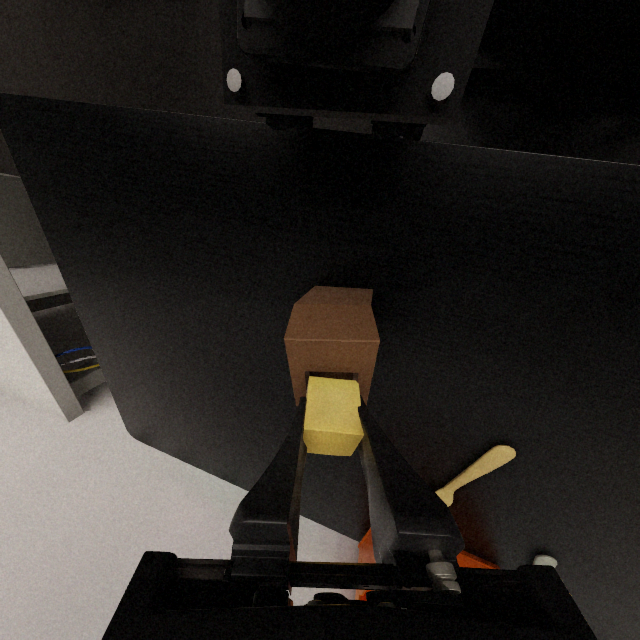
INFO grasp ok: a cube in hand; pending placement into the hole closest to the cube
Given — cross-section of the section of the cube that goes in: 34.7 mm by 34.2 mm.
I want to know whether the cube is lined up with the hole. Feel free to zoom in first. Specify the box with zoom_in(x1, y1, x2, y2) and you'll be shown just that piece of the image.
zoom_in(270, 330, 400, 460)
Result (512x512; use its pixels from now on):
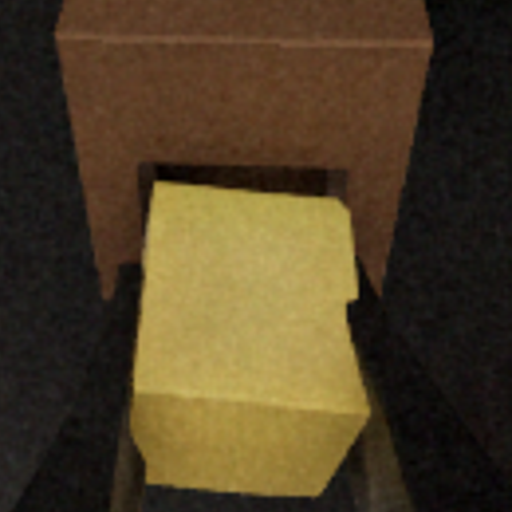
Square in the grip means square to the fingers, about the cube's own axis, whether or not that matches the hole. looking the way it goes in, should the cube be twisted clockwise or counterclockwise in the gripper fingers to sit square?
counterclockwise
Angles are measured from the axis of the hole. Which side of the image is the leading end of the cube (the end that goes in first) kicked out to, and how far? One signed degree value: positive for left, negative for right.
2°
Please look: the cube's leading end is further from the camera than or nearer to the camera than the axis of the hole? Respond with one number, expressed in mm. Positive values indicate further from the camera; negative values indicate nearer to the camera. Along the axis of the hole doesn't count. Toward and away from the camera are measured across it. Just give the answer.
-1.7
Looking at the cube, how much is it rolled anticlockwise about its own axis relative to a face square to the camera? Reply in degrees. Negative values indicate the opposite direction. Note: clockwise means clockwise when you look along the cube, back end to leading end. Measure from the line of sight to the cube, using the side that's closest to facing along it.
-9
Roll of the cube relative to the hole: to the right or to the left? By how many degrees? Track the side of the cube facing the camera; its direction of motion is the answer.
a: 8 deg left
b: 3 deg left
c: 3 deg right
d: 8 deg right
d
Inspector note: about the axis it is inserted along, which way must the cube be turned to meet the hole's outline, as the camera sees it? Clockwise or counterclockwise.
counterclockwise
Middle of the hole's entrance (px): [240, 227]
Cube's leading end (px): [237, 243]
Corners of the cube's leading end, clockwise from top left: [153, 178], [349, 197], [308, 298], [138, 283]
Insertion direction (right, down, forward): [0.06, -0.61, 0.79]
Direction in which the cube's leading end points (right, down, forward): [0.03, -0.62, 0.79]
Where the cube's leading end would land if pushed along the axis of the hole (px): [237, 222]
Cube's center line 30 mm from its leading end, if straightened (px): [233, 413]
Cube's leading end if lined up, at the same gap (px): [239, 248]
